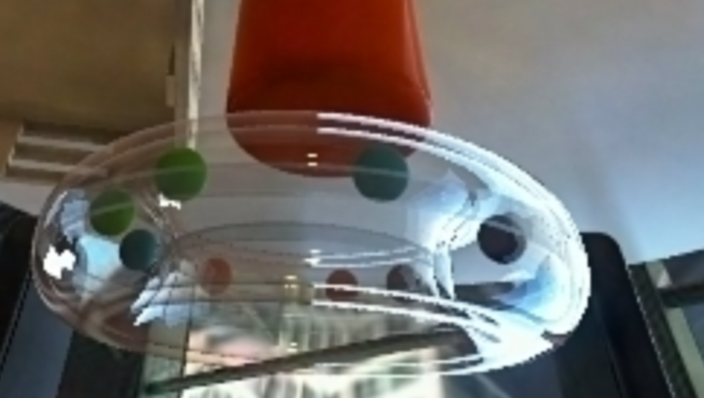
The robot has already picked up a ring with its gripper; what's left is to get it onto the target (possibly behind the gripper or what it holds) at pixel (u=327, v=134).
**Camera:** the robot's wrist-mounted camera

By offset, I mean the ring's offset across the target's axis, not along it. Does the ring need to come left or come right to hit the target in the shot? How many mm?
Right, 5 mm
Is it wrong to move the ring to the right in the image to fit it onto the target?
No
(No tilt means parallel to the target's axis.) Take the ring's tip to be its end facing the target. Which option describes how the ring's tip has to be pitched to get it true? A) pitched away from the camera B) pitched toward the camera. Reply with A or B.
A
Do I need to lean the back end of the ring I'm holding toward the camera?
Yes.
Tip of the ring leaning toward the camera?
Yes
